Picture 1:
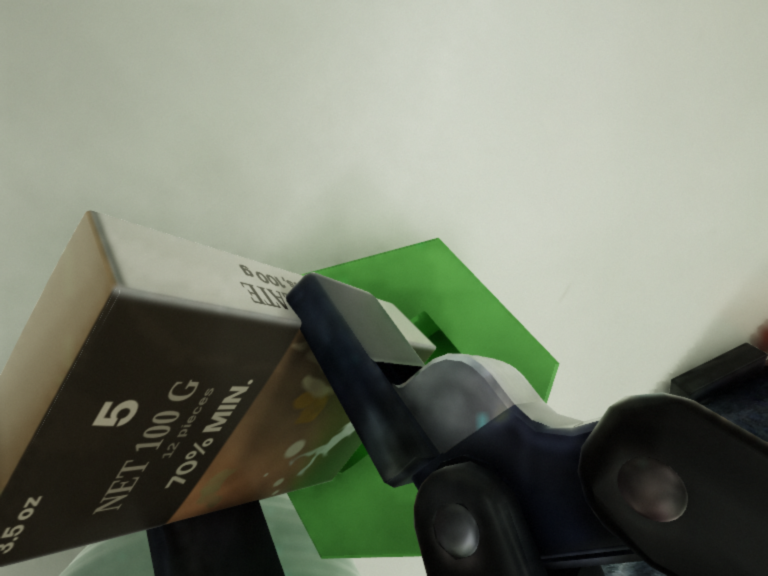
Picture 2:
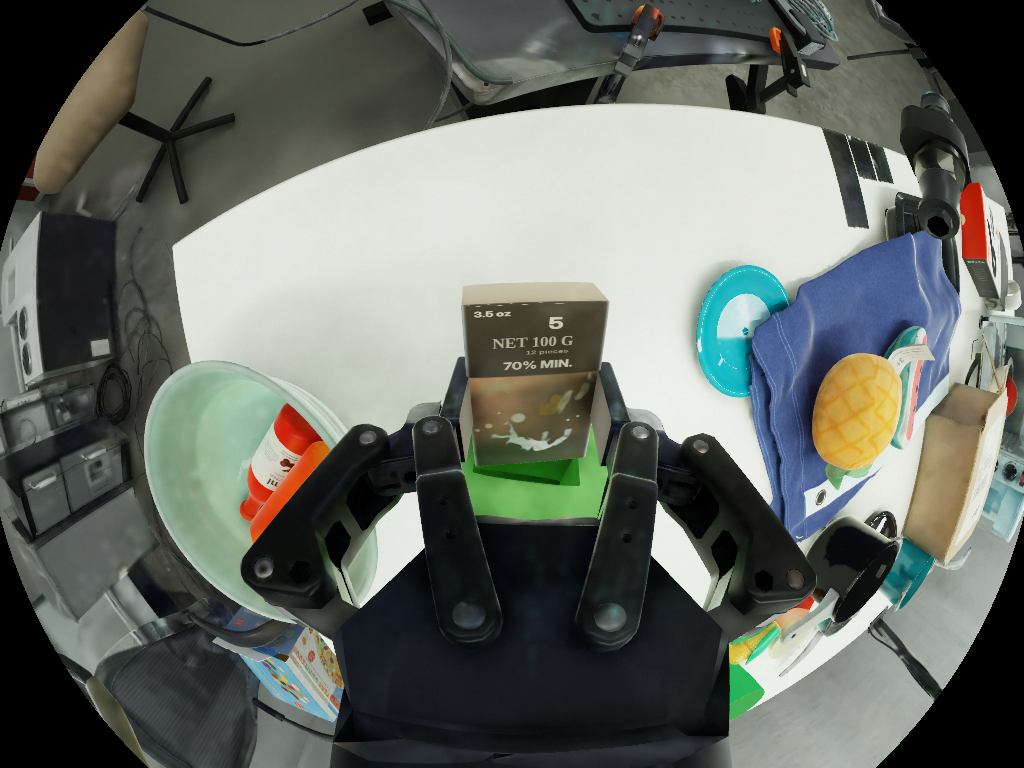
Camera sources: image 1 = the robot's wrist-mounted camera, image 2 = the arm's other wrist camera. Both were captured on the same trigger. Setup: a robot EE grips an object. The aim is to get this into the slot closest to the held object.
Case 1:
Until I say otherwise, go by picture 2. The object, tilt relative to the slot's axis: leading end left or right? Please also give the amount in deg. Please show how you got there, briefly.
Leading end at (528, 446)
50 mm back along its center line: (532, 351)
If it were straight, that would be at (559, 366)
The difference has a component of 31.5 px left
At about 2.73 px/mm, that's 31.5 / 2.73 = 11.5 mm
Its tail end leans asin(11.5 / 50) = 13° that way, so its leading end points right
Final answer: 13° right

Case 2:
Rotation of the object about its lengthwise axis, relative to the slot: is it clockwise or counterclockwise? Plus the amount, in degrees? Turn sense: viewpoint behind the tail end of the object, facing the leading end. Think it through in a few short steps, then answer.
Across its leading end, its midline runs from (474, 450) to (580, 442)
Matched to the slot, that would run from (474, 445) to (581, 447)
So it's rolled about 8° counterclockwise
Final answer: 8° counterclockwise

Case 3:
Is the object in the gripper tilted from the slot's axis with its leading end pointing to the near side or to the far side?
Near side

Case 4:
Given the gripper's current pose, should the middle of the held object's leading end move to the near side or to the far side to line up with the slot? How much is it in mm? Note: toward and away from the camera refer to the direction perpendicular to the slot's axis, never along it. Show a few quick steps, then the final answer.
Picture 2: leading end at (528, 446), slot at (528, 461)
Picture 1: leading end at (361, 390), slot at (381, 391)
Let g be the gap along the axis, d the offset away from picture 2's camera, and s the offset to the right in picture 2
s ≈ -2.4 mm
In picture 2 it looks 6.1 mm out along the axis: 0.58 g + 0.81 d + 0.01 s = 6.1
In picture 1 it looks -0.2 mm across the axis (down is positive): -0.93 d - 0.36 s = -0.2
Solving: g = 9.0 mm, d = 1.1 mm
Final answer: 1.1 mm to the near side

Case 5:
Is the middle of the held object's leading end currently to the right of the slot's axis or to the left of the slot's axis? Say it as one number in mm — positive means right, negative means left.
-2.4

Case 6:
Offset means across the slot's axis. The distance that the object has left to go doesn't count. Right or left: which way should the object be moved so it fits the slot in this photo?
right

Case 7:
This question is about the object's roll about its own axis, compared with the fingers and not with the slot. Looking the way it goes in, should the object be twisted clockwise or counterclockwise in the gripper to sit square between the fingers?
It should be twisted clockwise in the gripper.
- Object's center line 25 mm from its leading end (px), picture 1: (294, 390)
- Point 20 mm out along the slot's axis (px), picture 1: (353, 391)
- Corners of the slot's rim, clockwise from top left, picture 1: (301, 413), (421, 307), (472, 366), (340, 477)
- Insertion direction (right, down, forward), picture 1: [0.35, 0.23, 0.91]
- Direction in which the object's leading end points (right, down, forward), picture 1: [0.57, 0.20, 0.79]
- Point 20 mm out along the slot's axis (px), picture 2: (538, 436)
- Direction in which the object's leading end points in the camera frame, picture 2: [0.00, 0.82, 0.58]
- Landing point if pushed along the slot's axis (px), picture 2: (524, 457)
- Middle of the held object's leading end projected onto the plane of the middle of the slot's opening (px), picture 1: (373, 390)

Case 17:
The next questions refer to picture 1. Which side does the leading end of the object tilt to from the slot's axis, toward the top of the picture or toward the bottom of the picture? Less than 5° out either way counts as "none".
none
